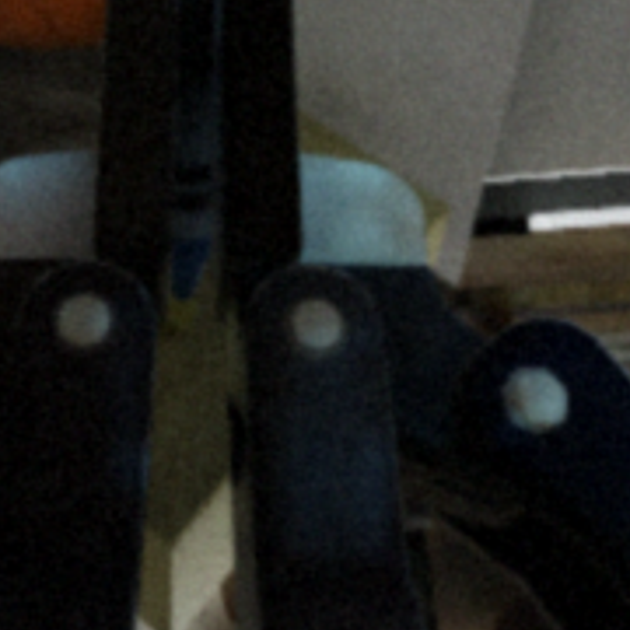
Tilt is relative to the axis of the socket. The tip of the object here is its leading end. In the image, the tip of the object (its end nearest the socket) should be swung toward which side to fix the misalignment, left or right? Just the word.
right
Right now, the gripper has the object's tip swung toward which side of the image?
Left
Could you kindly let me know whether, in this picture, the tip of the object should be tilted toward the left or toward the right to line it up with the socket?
The tip should be tilted toward the right.
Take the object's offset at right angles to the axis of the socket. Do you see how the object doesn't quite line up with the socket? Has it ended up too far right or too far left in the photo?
It's ended up too far right.
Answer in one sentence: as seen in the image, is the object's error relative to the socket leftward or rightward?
Its error is rightward.
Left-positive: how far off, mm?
-3 mm
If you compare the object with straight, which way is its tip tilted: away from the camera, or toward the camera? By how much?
Toward the camera, 18.7 degrees
